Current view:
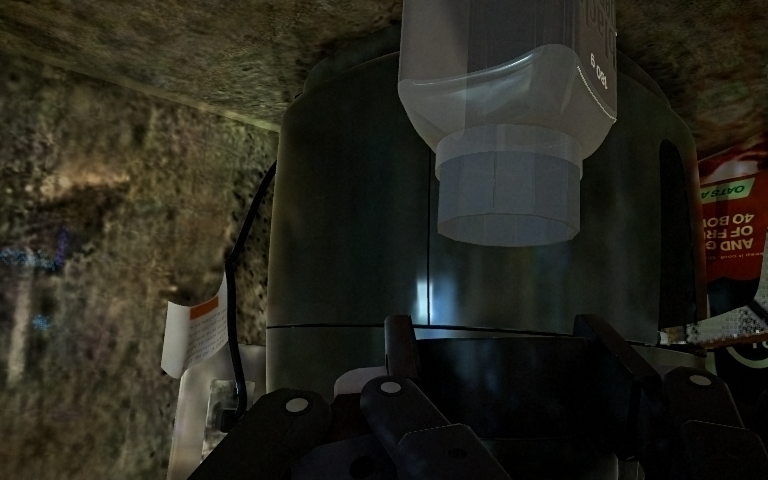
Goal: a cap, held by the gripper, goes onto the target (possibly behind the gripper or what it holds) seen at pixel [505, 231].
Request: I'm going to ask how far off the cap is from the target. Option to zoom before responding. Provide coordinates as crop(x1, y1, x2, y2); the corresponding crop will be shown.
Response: crop(230, 40, 650, 460)
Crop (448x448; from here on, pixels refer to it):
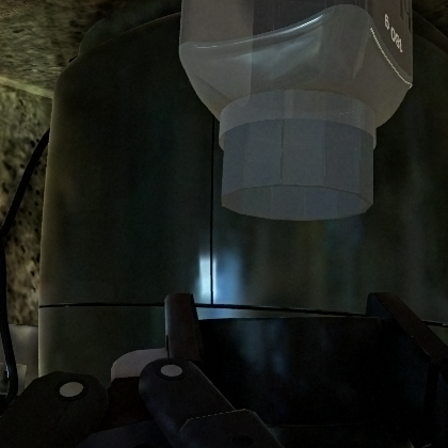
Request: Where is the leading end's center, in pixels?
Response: (285, 319)
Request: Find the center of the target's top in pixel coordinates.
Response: (294, 204)
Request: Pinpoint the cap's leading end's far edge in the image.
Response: (285, 322)
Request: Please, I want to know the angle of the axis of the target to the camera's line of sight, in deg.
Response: 76°
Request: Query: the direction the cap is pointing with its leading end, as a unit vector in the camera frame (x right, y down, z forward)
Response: [-0.02, -0.98, 0.21]
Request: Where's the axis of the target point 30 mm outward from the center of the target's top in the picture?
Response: (290, 314)
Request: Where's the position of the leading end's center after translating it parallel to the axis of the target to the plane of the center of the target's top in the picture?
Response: (289, 193)
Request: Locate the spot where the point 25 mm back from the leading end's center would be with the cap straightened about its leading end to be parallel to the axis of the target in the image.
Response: (282, 424)
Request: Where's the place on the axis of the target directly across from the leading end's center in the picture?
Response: (290, 322)
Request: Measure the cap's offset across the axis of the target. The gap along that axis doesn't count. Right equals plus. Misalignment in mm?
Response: -1 mm
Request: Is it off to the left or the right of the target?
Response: left
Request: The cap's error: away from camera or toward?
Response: Toward the camera.
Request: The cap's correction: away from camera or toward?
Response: Away from the camera.
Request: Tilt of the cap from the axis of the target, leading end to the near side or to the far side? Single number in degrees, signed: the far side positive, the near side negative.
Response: -1
